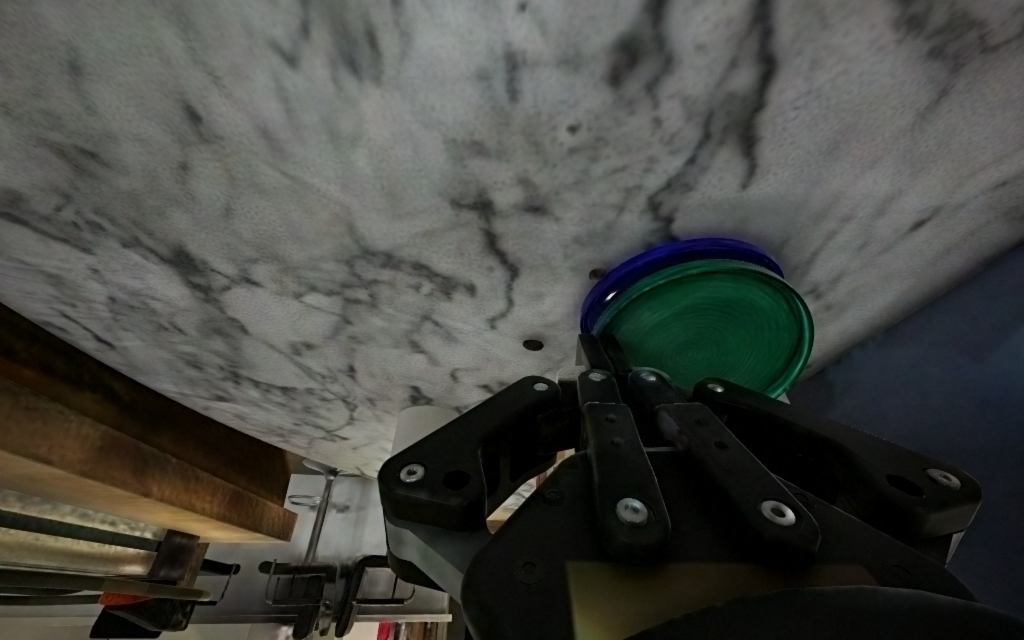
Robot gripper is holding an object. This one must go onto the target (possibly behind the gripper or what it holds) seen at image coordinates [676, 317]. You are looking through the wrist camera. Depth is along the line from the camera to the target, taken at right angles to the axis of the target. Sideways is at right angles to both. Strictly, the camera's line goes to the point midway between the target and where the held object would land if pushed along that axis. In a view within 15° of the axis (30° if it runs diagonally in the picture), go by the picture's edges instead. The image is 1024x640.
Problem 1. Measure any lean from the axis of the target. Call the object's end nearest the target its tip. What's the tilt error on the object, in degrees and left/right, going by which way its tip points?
3° left
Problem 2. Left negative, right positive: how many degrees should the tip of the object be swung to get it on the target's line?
3°
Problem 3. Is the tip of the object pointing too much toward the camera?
No
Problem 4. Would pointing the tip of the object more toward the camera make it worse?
No
